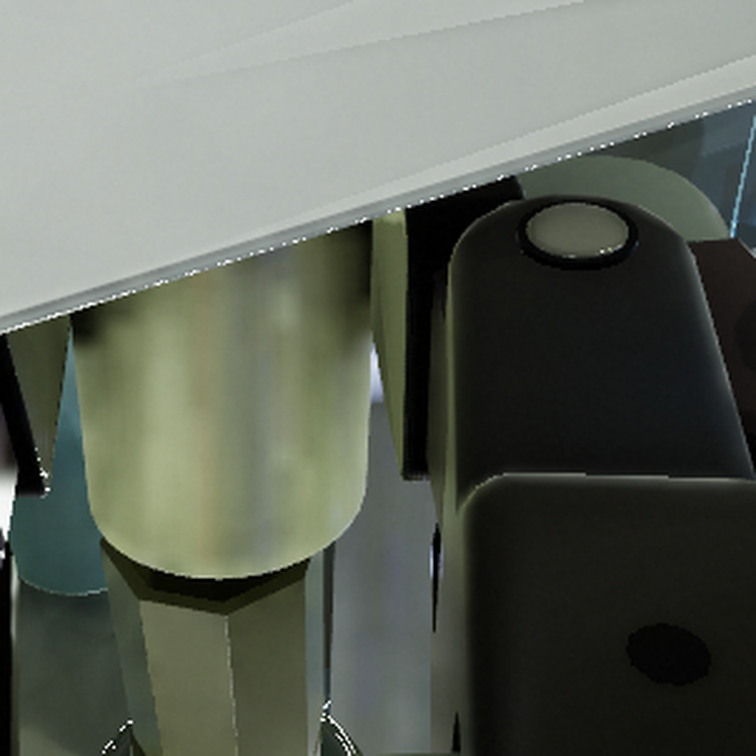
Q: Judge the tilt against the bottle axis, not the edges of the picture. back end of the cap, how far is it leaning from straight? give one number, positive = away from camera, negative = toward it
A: +9°
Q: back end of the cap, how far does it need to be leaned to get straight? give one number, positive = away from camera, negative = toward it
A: -9°
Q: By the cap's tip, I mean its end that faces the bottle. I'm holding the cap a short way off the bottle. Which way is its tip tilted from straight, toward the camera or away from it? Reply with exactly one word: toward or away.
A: toward
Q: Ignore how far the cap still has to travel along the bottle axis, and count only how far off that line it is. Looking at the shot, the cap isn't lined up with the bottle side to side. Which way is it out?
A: Right
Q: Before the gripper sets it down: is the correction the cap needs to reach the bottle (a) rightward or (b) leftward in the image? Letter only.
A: b
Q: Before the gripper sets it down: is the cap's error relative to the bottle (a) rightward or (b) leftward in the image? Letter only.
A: a
